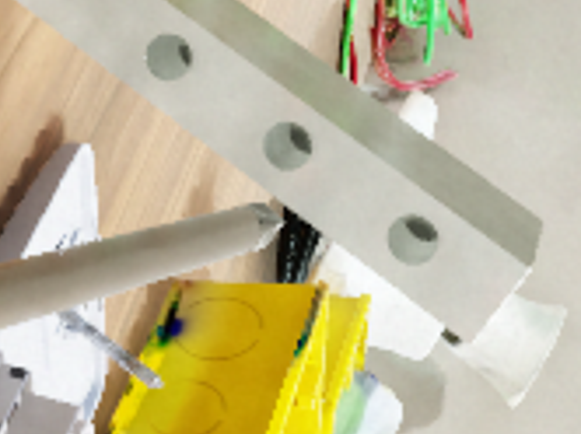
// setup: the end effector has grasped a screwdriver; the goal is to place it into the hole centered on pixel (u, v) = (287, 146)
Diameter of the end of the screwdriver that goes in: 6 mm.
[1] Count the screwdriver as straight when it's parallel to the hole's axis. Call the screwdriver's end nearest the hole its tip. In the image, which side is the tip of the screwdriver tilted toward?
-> Right
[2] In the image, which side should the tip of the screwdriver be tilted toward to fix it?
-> Left
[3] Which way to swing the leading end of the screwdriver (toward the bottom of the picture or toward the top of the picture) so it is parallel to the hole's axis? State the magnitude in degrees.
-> up, 3°
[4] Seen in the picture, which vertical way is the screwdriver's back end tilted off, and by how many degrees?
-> Up, 3°
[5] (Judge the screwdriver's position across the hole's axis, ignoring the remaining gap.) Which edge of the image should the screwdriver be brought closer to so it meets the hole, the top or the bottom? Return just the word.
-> top
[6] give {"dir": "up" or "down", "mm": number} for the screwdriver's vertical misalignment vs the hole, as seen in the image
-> {"dir": "down", "mm": 8.8}
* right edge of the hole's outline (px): (312, 147)
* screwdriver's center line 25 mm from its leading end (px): (210, 237)
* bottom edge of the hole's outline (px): (287, 170)
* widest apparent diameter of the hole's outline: 50 px
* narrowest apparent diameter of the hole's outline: 48 px
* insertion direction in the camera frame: [0.35, 0.00, 0.94]
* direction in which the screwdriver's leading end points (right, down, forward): [0.47, 0.06, 0.88]
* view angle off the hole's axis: 13°
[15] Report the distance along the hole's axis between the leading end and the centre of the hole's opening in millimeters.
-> Can't tell exactly from nearly end-on: about 7 to 31 mm. A side view would help.
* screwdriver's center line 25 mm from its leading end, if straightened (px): (237, 251)
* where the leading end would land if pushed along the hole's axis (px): (291, 208)
